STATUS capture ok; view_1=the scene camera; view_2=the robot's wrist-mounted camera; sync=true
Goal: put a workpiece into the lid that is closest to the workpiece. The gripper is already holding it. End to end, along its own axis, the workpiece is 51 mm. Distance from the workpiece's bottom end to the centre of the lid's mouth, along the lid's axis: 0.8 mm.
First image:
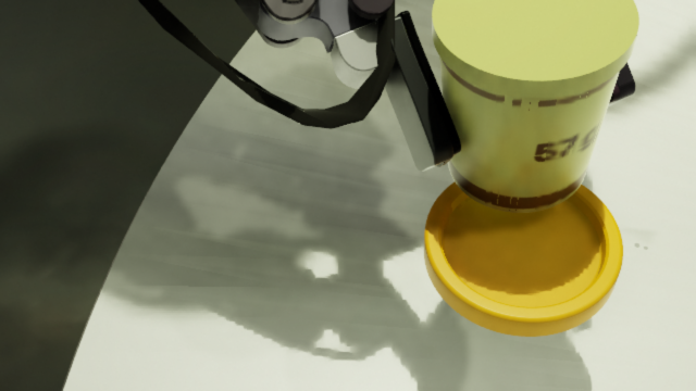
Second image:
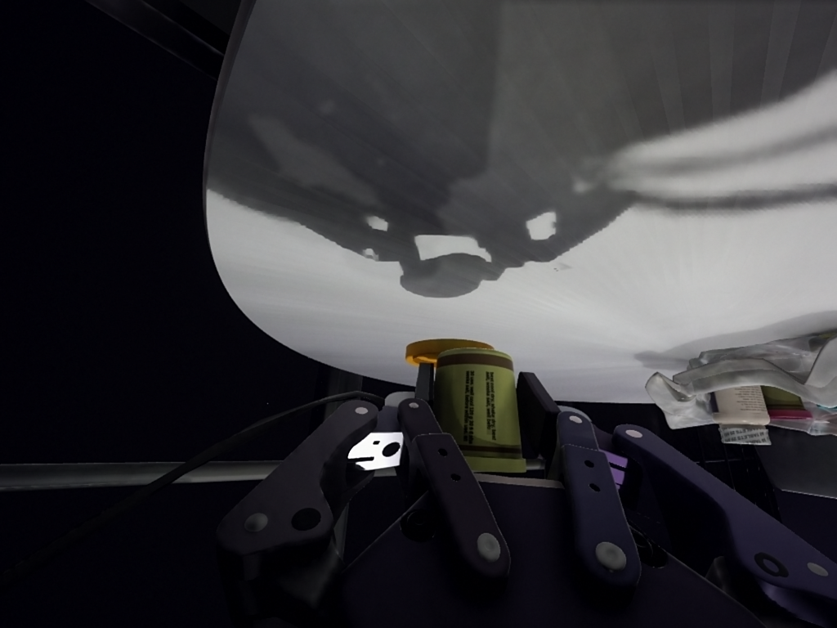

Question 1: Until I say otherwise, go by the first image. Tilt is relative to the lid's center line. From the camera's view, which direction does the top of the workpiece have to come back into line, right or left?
Right

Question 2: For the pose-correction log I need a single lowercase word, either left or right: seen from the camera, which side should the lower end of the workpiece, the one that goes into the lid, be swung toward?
left
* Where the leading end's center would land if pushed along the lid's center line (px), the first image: (515, 165)
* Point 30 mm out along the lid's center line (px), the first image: (537, 158)
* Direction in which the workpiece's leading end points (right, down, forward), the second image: [0.07, -0.93, 0.36]

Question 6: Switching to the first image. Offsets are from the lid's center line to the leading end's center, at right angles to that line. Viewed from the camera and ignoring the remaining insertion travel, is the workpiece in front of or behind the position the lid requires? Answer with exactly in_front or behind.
behind
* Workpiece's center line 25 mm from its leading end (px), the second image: (474, 407)

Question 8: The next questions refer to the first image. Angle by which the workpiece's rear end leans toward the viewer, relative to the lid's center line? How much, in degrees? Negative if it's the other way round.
-1.1
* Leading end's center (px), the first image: (515, 163)
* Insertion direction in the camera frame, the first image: [0.05, 0.63, 0.77]
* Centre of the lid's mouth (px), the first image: (522, 236)
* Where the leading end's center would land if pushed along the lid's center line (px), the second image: (474, 355)
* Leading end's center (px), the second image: (474, 356)
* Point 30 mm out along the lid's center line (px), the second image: (448, 417)
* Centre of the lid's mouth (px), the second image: (449, 362)
